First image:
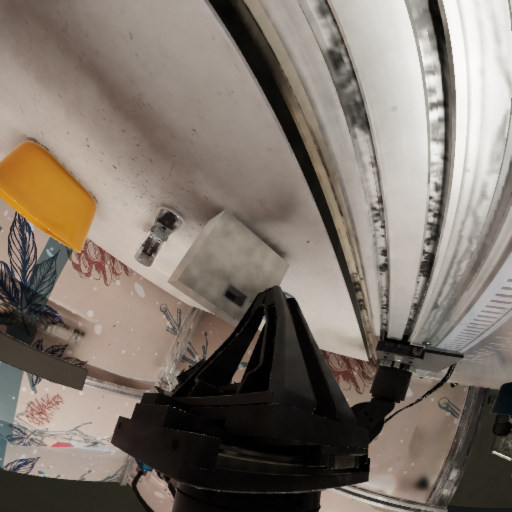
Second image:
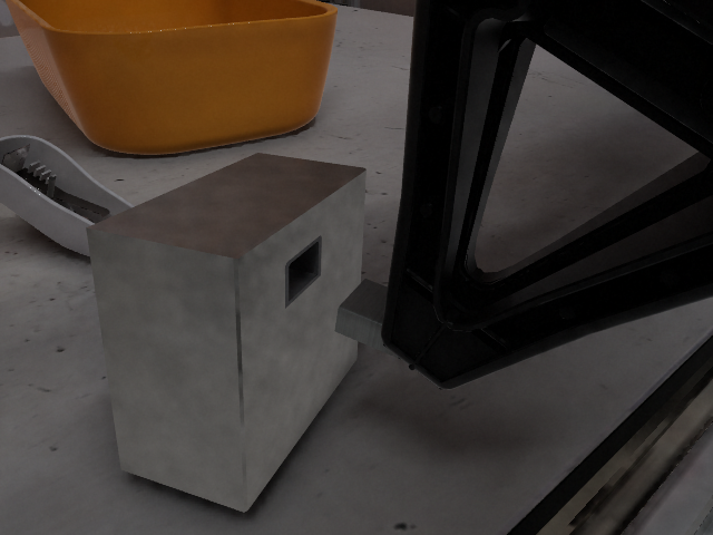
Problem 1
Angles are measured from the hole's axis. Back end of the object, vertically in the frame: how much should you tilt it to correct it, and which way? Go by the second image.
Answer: 9.5°, up
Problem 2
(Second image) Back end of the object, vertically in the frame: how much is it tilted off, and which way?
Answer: 9.5°, down
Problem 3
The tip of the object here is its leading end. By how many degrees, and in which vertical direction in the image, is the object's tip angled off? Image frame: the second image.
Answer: 9.5° up
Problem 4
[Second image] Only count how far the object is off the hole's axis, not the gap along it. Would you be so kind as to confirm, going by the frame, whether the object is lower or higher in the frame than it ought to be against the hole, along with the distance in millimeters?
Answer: Lower, 5 mm
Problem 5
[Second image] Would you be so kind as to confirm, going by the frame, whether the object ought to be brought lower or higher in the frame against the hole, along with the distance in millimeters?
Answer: Higher, 5 mm
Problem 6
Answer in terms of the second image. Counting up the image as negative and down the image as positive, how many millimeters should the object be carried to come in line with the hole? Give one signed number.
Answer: -5 mm
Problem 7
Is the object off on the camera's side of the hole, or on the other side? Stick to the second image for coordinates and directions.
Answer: the camera's side
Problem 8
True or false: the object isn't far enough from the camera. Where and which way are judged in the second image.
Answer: True
